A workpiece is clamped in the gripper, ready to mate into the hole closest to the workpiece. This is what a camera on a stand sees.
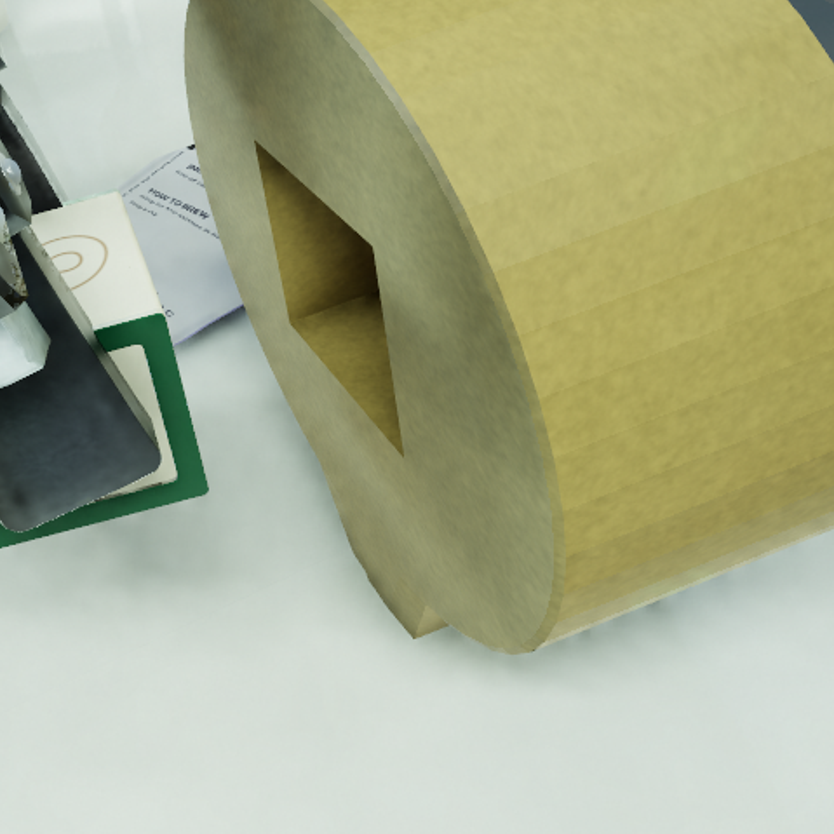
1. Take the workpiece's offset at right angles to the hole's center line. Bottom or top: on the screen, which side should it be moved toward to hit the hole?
bottom
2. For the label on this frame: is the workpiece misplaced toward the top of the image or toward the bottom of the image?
Top
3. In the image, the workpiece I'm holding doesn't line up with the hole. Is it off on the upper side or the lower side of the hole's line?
upper
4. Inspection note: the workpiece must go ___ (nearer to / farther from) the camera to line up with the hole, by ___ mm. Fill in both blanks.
Farther from, 3 mm
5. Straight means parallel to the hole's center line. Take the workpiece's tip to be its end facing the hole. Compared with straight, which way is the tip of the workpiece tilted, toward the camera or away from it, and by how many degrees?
Toward the camera, 7°
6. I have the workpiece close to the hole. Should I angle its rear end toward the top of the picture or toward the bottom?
Bottom
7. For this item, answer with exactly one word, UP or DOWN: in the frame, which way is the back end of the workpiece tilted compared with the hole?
UP
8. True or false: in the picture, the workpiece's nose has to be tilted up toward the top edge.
True
